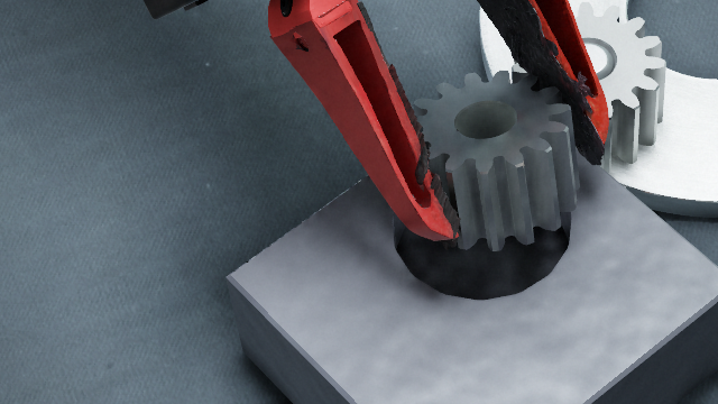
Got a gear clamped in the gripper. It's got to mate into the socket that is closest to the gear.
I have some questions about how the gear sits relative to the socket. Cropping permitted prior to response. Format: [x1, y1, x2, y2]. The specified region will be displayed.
[310, 50, 640, 380]
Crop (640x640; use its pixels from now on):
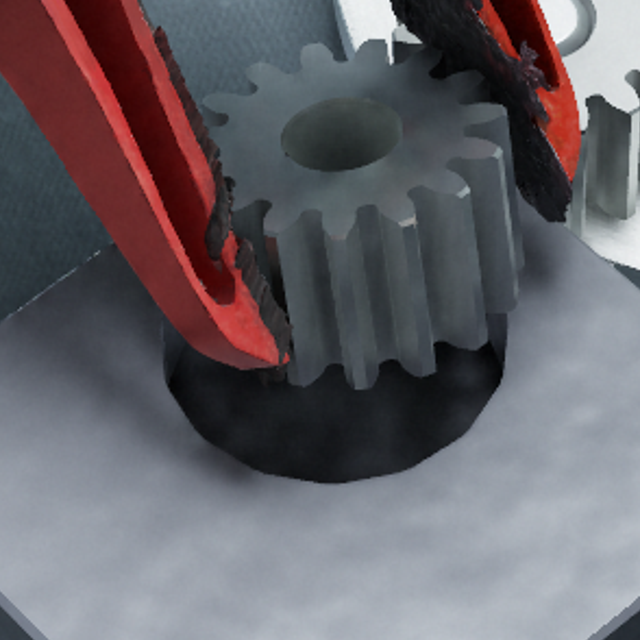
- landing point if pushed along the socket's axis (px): [365, 322]
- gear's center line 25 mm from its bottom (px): [341, 136]
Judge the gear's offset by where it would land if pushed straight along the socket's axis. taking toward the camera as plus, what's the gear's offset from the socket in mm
-2 mm
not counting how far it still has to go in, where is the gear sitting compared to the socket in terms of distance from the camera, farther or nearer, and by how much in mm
farther, 2 mm
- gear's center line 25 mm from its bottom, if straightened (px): [359, 172]
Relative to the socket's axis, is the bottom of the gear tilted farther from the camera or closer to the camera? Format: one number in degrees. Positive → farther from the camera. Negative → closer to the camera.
-16
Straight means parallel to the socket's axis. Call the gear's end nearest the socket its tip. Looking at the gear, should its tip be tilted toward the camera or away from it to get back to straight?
away
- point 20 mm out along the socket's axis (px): [328, 248]
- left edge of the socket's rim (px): [159, 344]
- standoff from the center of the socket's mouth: 8 mm
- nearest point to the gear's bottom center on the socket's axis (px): [331, 301]
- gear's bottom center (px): [364, 287]
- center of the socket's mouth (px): [333, 336]
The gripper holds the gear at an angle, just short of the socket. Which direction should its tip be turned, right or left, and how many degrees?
Left, 5 degrees
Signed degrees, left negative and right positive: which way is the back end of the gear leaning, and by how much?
-5°
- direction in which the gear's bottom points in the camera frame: [0.16, 0.77, 0.62]
